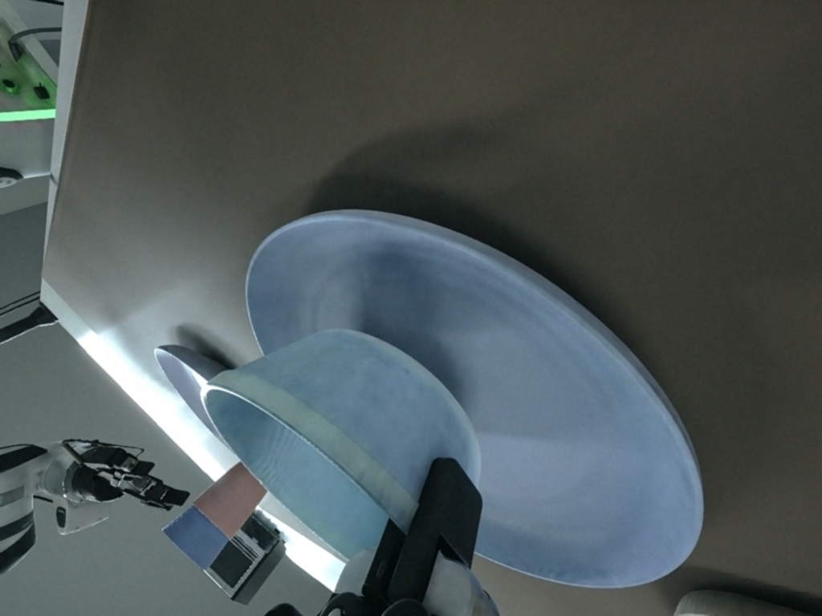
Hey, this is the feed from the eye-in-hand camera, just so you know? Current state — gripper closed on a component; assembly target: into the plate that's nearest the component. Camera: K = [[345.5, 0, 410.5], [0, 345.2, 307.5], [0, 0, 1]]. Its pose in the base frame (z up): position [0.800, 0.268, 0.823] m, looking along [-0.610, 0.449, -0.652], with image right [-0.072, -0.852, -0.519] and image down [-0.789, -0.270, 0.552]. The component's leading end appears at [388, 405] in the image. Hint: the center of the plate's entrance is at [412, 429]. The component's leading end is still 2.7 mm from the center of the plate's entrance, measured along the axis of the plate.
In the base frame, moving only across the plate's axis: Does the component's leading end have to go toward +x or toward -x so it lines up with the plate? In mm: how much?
-x, 16.1 mm
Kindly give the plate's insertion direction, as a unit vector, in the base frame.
[0.00, 0.00, -1.00]
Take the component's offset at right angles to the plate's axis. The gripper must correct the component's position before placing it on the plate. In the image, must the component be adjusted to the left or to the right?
To the right
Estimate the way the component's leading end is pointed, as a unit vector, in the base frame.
[0.00, 0.00, -1.00]
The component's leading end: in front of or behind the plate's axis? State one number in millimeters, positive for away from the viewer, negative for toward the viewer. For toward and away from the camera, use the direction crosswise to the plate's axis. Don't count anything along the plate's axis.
-10.6
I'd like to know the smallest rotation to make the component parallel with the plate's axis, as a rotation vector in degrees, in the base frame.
[0, 0, 0]
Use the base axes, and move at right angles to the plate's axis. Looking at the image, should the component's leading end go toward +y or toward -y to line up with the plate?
-y
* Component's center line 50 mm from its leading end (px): [315, 502]
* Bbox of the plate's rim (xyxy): [250, 222, 694, 582]
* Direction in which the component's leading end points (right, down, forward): [0.52, -0.55, 0.65]
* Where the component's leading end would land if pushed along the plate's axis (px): [392, 401]
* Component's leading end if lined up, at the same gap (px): [409, 434]
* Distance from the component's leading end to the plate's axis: 18.9 mm
